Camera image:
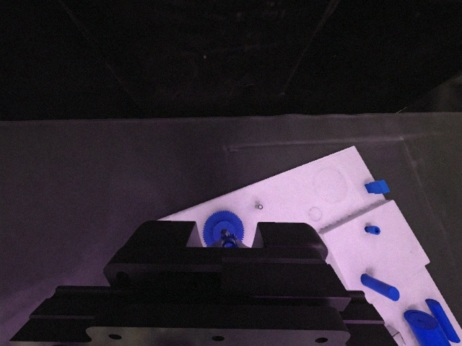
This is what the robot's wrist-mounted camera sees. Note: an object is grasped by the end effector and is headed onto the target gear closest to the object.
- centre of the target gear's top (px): (224, 233)
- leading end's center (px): (228, 241)
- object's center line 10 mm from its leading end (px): (228, 244)
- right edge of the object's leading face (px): (238, 241)
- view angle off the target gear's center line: 9.7°
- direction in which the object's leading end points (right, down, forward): [-0.02, 0.14, 0.99]

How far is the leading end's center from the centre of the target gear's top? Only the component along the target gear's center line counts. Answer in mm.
Unclear from nearly end-on: about 18 to 41 mm. A side view would settle it.
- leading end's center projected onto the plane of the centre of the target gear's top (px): (226, 235)

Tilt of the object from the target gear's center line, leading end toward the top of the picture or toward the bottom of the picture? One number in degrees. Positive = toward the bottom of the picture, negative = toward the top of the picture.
-5.3

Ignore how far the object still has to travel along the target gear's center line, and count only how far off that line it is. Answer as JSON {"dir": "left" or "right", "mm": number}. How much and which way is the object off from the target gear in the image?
{"dir": "right", "mm": 3.3}

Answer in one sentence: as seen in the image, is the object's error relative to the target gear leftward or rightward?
Its error is rightward.
